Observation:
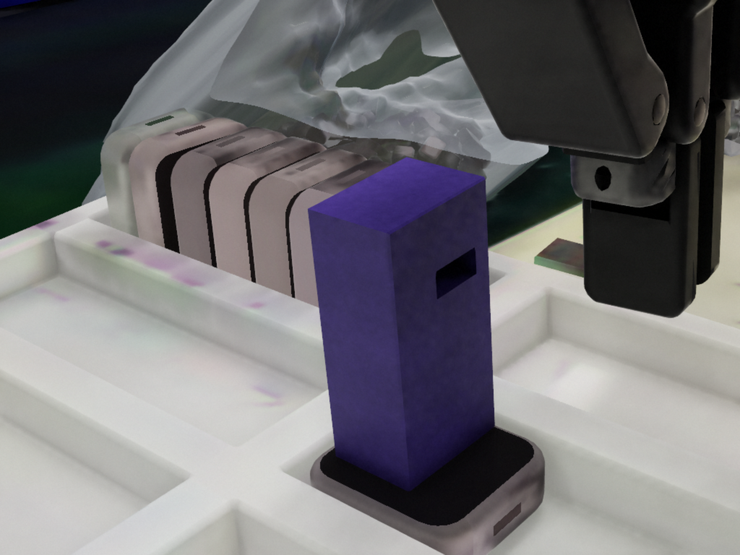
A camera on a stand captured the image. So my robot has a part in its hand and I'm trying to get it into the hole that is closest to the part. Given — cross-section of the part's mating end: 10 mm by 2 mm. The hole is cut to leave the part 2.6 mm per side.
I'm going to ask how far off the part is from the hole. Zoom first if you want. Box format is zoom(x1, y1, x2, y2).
zoom(410, 140, 670, 400)
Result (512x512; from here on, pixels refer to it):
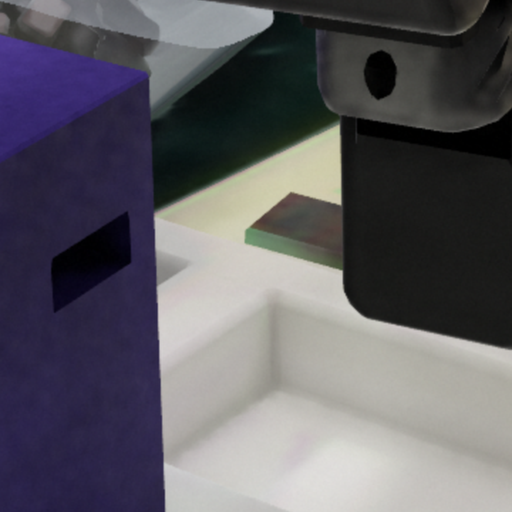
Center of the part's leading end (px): (267, 216)
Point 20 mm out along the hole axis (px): (231, 305)
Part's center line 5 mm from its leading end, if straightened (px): (305, 227)
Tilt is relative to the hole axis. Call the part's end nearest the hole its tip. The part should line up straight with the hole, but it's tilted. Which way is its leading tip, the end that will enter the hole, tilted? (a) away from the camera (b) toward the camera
b
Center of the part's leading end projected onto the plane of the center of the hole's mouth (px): (96, 167)
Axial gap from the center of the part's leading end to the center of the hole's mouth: 23.9 mm
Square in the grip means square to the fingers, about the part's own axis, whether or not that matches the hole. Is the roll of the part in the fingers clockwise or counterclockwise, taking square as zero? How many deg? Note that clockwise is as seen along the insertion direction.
Counterclockwise, 1 deg
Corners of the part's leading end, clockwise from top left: (244, 227), (289, 190), (288, 206), (244, 243)
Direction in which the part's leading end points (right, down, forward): [-0.81, -0.25, 0.54]
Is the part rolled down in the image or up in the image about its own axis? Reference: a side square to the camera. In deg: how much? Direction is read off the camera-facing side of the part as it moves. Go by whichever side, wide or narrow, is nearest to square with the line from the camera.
Down, 32 deg
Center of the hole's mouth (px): (91, 261)
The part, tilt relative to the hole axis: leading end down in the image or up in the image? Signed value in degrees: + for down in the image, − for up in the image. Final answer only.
+1
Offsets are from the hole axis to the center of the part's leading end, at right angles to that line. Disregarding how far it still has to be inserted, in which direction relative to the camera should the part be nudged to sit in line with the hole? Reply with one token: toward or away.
away
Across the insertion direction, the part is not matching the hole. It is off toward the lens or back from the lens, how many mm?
Toward the lens, 4.9 mm.
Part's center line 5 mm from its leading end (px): (307, 227)
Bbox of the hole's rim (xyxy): [50, 209, 131, 313]
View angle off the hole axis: 56 deg
